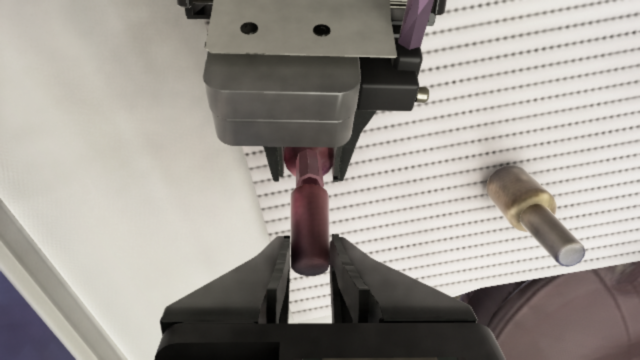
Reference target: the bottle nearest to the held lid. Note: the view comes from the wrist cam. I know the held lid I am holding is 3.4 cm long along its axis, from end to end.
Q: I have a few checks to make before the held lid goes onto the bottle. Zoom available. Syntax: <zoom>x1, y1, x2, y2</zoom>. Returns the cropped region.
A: <zoom>230, 110, 400, 280</zoom>
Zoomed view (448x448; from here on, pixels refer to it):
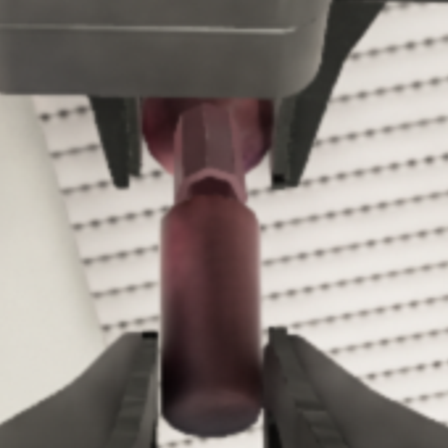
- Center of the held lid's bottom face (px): (209, 224)
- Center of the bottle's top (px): (210, 200)
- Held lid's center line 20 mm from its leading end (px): (210, 333)
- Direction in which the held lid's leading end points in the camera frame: [-0.02, -0.78, 0.63]
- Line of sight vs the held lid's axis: 52.9°
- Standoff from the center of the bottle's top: 14.4 mm
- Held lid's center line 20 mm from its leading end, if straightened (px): (211, 288)
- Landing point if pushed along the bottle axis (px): (208, 185)

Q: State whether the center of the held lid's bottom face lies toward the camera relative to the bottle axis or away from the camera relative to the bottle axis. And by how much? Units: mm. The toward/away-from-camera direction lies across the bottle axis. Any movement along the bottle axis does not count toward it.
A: 3.0 mm toward

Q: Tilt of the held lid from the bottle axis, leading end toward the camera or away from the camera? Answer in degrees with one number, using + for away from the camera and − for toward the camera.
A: -25.8

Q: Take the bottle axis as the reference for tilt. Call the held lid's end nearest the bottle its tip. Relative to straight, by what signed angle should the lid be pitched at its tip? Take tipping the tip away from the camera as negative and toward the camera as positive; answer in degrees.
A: -25.8°

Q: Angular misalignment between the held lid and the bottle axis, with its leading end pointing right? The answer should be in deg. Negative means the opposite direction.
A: 1.2
